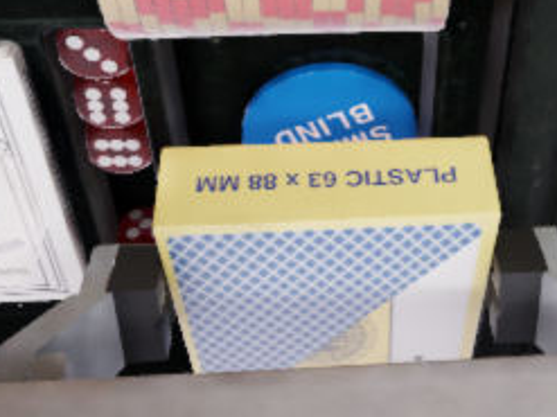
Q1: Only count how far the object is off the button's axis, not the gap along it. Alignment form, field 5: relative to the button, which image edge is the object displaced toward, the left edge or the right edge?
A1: Left edge
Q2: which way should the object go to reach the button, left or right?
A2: right
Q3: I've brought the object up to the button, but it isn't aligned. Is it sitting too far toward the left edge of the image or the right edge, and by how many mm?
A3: The left edge, 1.1 mm
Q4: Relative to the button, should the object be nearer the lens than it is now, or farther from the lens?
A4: Farther
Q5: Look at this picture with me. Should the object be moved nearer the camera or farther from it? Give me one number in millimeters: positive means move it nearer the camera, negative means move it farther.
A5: -4.1 mm
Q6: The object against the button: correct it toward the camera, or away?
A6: away
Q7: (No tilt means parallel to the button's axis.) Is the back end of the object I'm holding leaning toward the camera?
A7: No.
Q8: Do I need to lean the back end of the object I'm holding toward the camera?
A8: Yes.
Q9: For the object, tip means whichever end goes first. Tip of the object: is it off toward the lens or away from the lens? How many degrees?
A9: Toward the lens, 6°
